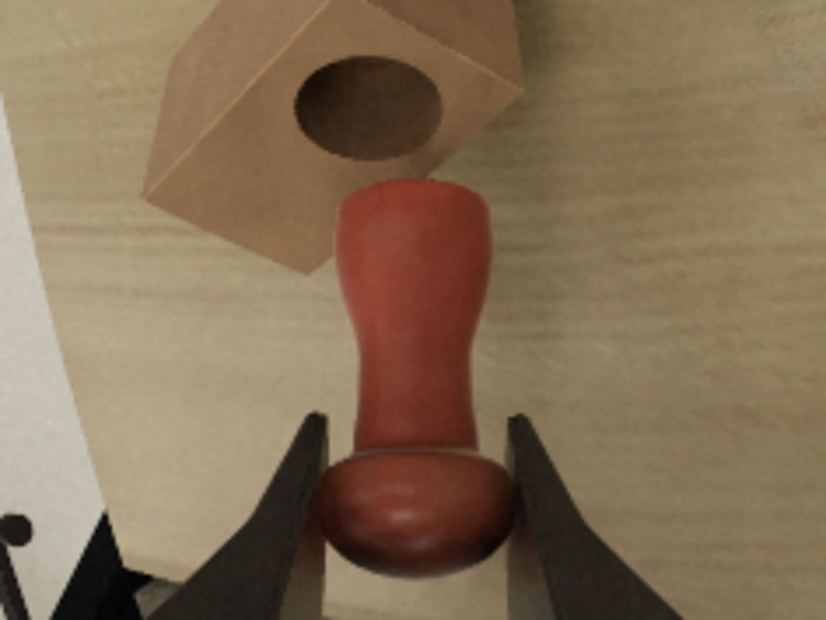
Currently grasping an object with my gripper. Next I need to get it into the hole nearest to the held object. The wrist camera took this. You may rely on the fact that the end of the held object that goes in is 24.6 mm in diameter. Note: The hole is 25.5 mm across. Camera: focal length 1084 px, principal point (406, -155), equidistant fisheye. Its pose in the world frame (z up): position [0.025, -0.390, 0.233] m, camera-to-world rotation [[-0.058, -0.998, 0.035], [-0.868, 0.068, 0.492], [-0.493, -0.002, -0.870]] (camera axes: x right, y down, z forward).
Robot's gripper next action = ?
Tilt the object's rear end 13.8 degrees nearer to the camera, pivoting on its leading end. Shift the object 7.2 mm to the left. Then slide it straight in.
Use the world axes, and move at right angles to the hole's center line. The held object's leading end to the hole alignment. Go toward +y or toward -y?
+y
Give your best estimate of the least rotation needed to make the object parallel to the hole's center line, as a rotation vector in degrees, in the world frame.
[1, 12, 7]
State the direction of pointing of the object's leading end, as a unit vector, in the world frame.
[0.73, 0.30, -0.62]
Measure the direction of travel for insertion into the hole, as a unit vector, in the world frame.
[0.54, 0.40, -0.74]
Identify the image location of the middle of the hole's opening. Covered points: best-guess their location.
(368, 110)
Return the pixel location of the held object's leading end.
(413, 211)
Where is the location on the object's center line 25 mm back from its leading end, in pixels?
(414, 361)
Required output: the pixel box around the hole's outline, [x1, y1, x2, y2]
[294, 56, 443, 160]
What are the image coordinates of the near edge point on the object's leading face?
(414, 175)
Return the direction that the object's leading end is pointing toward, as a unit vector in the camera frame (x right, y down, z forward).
[0.00, -0.70, 0.71]
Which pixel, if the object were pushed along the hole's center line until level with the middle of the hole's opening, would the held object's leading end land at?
(411, 112)
